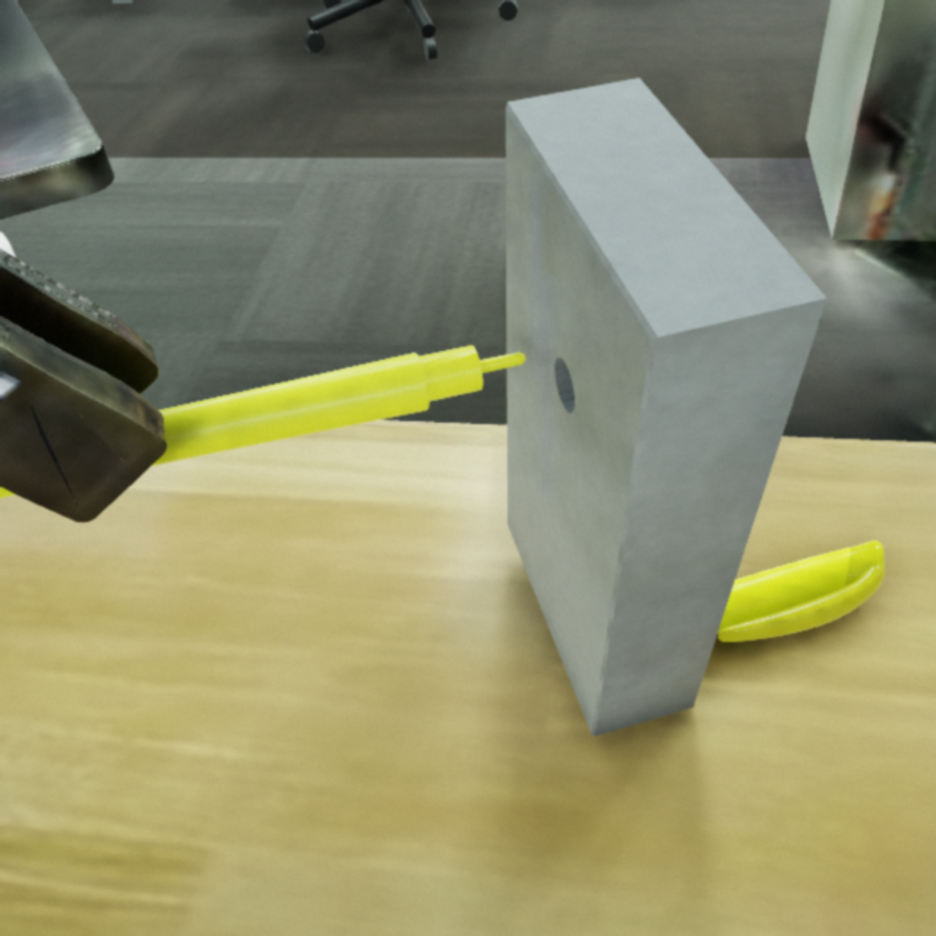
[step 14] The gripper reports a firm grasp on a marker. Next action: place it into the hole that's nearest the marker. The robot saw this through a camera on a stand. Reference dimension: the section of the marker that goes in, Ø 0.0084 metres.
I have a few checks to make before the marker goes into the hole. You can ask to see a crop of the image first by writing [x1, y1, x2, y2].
[290, 170, 600, 480]
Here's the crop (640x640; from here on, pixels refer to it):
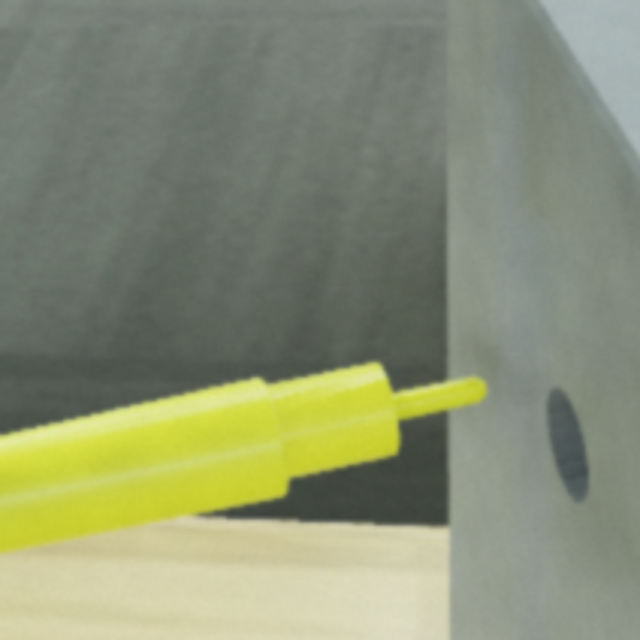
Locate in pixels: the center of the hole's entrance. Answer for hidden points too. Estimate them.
[567, 445]
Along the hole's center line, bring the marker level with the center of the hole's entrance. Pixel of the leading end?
[534, 376]
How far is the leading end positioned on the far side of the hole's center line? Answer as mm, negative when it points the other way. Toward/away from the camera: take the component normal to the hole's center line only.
6
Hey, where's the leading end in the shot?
[486, 387]
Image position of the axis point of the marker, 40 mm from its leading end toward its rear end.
[53, 479]
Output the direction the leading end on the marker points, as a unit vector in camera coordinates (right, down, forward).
[0.96, -0.22, 0.19]
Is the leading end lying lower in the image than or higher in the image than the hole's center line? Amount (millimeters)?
higher, 7 mm
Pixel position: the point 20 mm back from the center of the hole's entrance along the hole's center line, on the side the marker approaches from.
[351, 496]
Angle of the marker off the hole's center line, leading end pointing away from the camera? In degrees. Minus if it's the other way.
2
